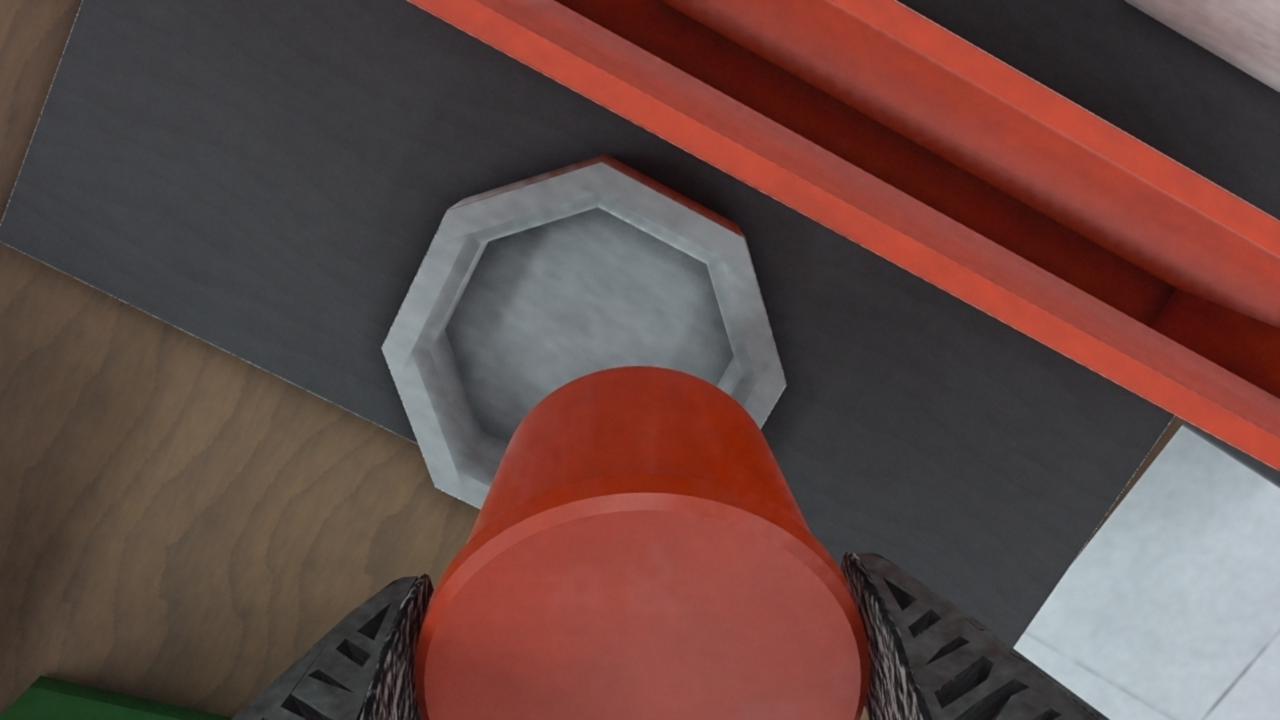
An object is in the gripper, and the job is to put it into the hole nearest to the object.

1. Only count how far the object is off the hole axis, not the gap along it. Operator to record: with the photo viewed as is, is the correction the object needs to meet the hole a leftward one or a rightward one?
Leftward
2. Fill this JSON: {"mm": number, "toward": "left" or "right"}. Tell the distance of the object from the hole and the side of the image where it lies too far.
{"mm": 8.6, "toward": "right"}
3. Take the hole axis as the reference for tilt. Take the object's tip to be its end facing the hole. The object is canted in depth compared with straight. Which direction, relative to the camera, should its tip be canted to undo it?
Away from the camera
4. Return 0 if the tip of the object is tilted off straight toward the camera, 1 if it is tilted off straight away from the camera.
0
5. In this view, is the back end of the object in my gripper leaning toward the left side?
No
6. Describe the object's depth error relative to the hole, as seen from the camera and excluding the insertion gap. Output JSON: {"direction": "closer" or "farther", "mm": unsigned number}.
{"direction": "farther", "mm": 5.6}
